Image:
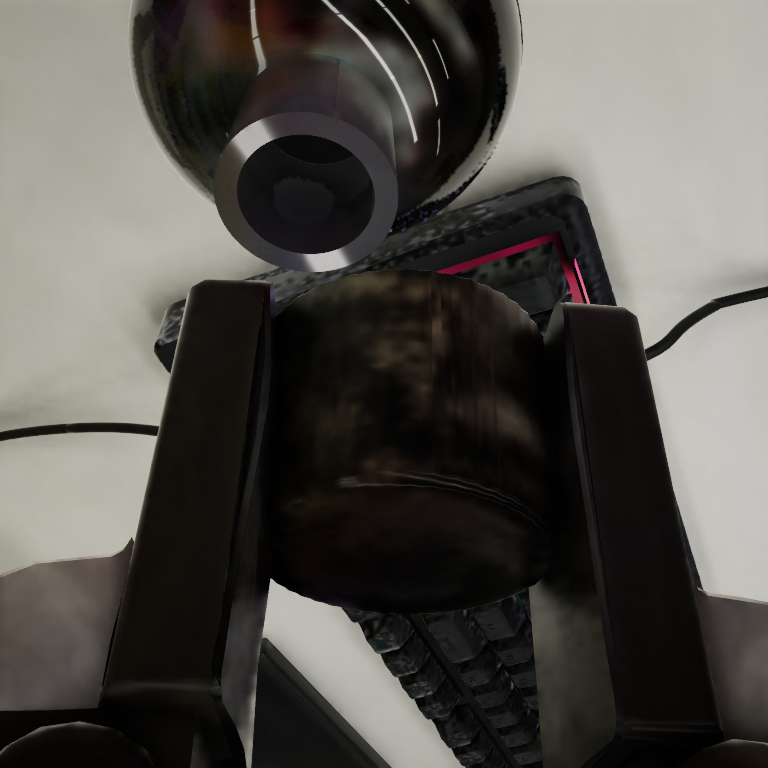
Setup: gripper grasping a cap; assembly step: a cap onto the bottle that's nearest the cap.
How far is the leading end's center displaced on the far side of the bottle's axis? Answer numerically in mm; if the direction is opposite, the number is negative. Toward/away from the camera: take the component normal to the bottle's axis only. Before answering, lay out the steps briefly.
Leading end at (403, 362), bottle at (305, 197)
Gap along the axis ≈ 30.4 mm
Pushed straight on, it lands at (405, 196)
Its miss has a component of 10.8 px towards the camera
Scale that way ≈ 7.27 px/mm
Offset = 10.8 / 7.27 = 1.5 mm
So: -1.5

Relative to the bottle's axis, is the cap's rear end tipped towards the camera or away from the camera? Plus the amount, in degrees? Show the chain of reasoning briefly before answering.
Leading end at (403, 362)
20 mm back along its center line: (401, 555)
If it were straight, that would be at (402, 528)
The difference has a component of 31.4 px away from the camera
At about 7.73 px/mm, that's 31.4 / 7.73 = 4.1 mm
Its rear end leans asin(4.1 / 20) = 12° that way, so its leading end points towards the camera
So: Away, 12 deg

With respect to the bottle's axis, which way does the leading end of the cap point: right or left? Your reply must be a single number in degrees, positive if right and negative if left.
-1

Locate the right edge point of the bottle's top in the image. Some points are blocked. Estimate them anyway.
(397, 206)

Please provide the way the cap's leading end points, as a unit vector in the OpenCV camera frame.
[0.02, -0.81, 0.59]
